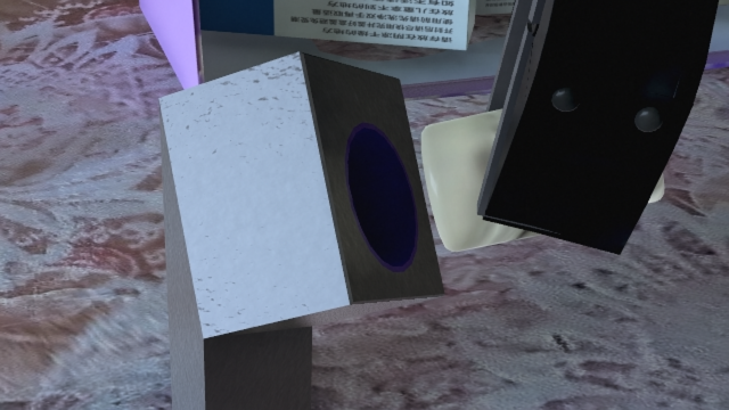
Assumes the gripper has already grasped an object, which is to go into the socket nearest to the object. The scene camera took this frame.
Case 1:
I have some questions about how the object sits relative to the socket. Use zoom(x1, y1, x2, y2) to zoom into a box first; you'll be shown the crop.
zoom(300, 60, 570, 330)
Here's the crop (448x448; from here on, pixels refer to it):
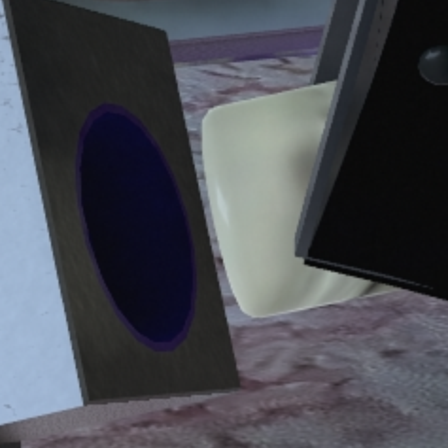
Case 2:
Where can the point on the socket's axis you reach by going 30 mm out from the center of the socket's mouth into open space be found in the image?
x=364, y=166
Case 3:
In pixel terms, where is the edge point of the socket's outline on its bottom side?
x=169, y=341
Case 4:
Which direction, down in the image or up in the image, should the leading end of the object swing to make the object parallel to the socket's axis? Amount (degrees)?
Down, 3°
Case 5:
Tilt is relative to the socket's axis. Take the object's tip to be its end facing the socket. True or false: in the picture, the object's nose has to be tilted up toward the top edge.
False
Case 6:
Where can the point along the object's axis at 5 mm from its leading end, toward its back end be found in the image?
x=263, y=207
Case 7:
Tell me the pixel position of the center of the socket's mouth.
x=138, y=226
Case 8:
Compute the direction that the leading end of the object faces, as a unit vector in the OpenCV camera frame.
[-0.97, 0.20, 0.16]
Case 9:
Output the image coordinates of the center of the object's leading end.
x=222, y=215
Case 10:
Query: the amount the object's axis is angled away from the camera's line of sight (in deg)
84°
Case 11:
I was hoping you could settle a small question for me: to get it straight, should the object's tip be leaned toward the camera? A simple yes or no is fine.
No
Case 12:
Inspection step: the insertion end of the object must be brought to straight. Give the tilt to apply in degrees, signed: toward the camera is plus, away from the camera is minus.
-16°
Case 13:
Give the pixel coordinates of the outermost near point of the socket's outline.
x=89, y=239
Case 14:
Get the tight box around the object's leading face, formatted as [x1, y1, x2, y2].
[197, 111, 246, 318]
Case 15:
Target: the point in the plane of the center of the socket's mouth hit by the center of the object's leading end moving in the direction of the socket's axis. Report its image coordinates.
x=137, y=238
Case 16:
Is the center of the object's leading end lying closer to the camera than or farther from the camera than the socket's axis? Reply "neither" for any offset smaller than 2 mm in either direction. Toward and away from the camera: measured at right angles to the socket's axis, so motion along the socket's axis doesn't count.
neither
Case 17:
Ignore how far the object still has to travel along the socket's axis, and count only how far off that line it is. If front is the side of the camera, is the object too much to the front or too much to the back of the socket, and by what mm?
Too much to the front, 1 mm.
